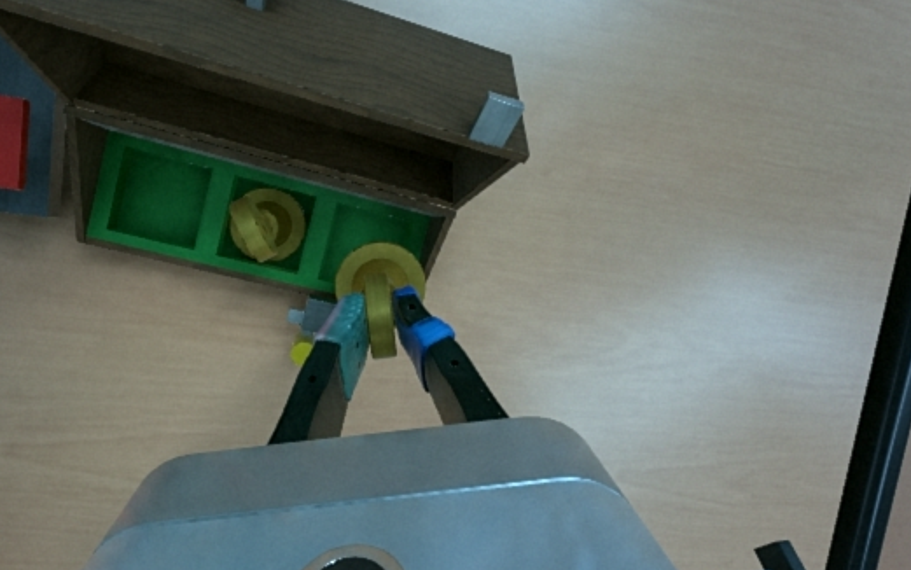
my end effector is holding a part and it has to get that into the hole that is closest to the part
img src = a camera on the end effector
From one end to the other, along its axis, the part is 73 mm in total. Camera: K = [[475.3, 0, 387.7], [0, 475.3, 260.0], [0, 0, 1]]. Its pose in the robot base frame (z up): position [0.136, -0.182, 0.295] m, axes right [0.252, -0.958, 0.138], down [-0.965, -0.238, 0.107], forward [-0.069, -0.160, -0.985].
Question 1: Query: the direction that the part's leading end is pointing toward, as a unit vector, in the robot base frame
[0.04, -0.12, -0.99]
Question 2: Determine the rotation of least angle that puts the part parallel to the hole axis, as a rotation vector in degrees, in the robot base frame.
[7, 2, 0]
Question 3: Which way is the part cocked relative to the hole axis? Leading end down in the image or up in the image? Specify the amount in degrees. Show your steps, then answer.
Leading end at [380, 284]
50 mm back along its center line: [380, 309]
If it were straight, that would be at [397, 307]
The difference has a component of 1.5 px down in the image
At about 2.82 px/mm, that's 1.5 / 2.82 = 0.5 mm
Its back end leans asin(0.5 / 50) = 1° that way, so its leading end points up in the image
So: Up, 1°
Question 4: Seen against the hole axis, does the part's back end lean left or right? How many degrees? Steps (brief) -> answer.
Leading end at [380, 284]
50 mm back along its center line: [380, 309]
If it were straight, that would be at [397, 307]
The difference has a component of 17.4 px left
At about 2.84 px/mm, that's 17.4 / 2.84 = 6.1 mm
Its back end leans asin(6.1 / 50) = 7° that way, so its leading end points right
So: Left, 7°
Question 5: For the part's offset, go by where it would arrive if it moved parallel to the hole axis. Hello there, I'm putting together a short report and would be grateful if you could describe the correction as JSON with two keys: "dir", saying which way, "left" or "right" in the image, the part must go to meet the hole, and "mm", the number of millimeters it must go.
{"dir": "left", "mm": 2.4}
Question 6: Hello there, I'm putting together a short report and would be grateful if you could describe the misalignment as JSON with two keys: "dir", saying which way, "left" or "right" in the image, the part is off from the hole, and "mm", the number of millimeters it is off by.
{"dir": "right", "mm": 2.4}
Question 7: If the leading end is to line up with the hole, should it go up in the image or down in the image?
Up
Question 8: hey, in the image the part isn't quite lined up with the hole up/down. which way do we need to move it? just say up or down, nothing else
up
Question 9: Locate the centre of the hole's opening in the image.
[365, 250]
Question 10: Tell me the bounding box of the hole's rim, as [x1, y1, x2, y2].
[317, 201, 414, 297]
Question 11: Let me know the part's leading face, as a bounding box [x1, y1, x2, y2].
[336, 241, 424, 327]
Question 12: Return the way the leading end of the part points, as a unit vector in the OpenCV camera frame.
[-0.02, -0.12, 0.99]
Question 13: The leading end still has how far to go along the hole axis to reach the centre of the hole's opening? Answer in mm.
Can't tell exactly from nearly end-on: about 33 to 60 mm. A side view would settle it.
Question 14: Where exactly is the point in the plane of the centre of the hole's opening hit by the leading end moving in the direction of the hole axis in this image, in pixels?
[370, 271]
